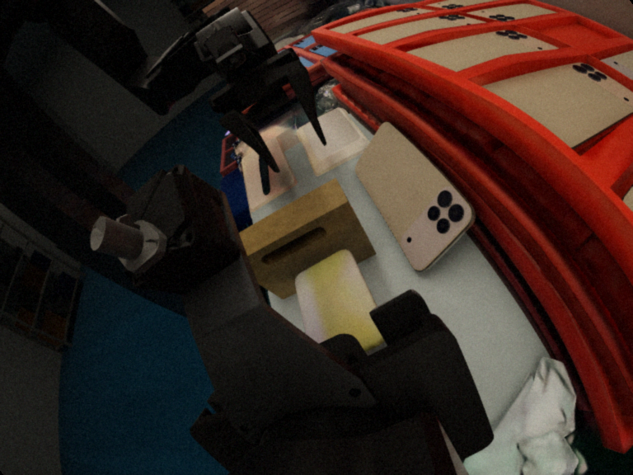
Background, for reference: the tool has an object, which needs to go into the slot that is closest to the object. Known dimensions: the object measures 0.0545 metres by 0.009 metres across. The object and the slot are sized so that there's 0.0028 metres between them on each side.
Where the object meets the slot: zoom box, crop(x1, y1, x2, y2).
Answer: crop(260, 190, 460, 390)
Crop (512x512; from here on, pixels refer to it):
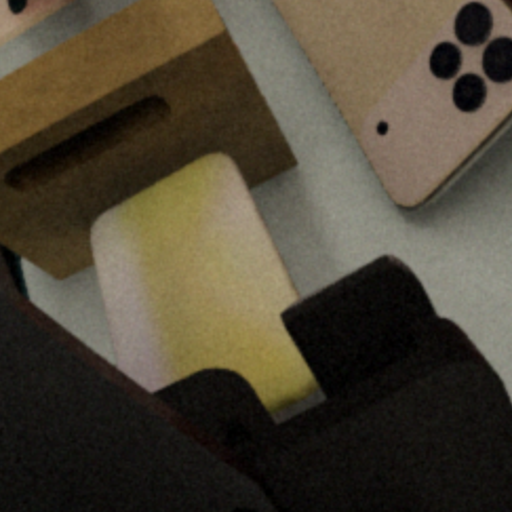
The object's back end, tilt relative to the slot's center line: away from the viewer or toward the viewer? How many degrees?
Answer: Toward, 12.4 degrees
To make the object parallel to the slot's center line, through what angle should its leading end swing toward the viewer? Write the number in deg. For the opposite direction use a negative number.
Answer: +12.4
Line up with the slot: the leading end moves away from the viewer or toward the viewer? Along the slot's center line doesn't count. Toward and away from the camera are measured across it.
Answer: Toward
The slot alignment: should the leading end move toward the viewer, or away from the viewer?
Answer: Toward
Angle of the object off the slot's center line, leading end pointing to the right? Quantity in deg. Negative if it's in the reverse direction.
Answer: +0.7
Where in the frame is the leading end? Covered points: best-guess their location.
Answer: (157, 188)
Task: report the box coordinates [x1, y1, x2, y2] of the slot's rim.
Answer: [3, 95, 170, 191]
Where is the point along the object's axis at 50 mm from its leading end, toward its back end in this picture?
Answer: (196, 304)
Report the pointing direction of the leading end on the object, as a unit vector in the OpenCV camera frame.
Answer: [-0.21, -0.58, 0.79]
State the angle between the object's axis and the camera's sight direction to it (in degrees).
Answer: 43.7 degrees
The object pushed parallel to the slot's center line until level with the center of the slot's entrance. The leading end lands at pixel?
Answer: (148, 160)
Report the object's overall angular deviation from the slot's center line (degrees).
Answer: 12.5 degrees
